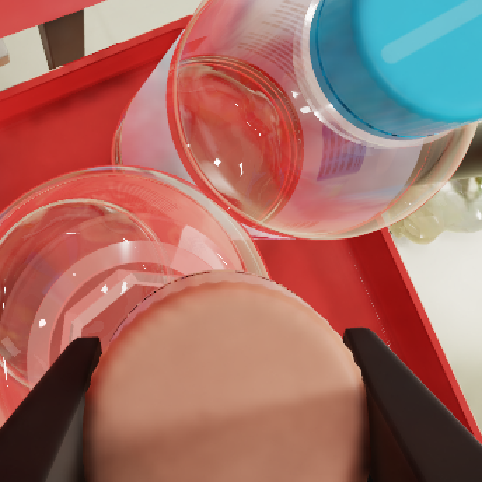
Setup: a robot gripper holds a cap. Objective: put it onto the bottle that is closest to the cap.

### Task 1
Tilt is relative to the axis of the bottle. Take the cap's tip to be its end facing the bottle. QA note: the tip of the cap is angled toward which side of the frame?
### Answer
Right
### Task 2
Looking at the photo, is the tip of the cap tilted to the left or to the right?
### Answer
To the right.
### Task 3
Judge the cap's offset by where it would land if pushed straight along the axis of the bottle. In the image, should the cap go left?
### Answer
Yes
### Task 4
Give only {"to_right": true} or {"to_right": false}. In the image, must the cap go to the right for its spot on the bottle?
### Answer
{"to_right": false}
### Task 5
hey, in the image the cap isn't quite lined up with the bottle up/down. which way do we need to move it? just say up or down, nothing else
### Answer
up
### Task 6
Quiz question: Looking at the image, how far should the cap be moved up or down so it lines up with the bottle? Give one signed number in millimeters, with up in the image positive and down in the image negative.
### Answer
+3 mm
